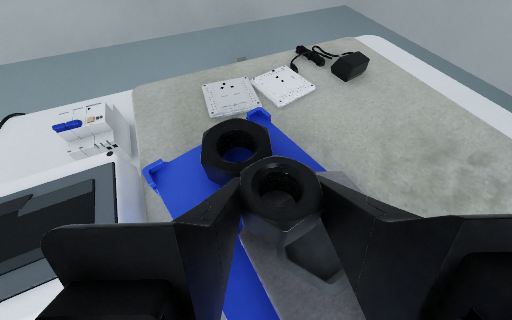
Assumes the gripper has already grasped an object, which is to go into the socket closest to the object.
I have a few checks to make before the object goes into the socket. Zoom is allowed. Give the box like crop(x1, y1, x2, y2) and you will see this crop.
crop(170, 20, 470, 320)
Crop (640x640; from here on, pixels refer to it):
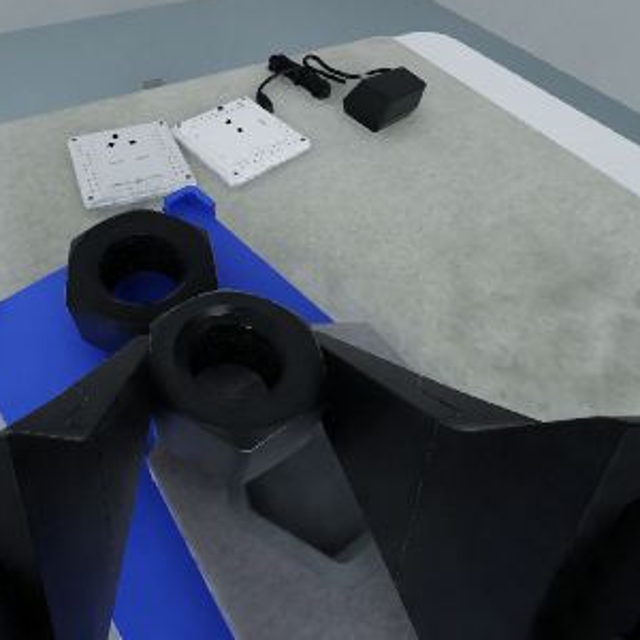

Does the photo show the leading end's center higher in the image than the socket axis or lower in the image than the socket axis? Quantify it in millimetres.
higher, 13.7 mm

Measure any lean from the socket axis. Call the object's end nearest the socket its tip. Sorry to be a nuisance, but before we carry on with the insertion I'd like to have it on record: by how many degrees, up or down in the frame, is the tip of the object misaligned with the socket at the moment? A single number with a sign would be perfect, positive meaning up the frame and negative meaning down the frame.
-9°

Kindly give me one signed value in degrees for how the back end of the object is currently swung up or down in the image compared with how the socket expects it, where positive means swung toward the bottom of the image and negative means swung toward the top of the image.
-9°

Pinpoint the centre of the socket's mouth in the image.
(322, 455)

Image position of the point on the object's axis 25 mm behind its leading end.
(234, 355)

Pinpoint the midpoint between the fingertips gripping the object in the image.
(220, 351)

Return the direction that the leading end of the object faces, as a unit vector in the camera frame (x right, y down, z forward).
[0.02, 0.67, 0.74]

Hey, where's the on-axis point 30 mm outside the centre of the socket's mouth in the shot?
(363, 426)

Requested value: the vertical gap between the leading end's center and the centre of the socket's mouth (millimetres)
3.6 mm

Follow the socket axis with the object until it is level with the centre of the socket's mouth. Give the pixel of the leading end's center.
(226, 407)

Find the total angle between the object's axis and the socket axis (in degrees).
9°
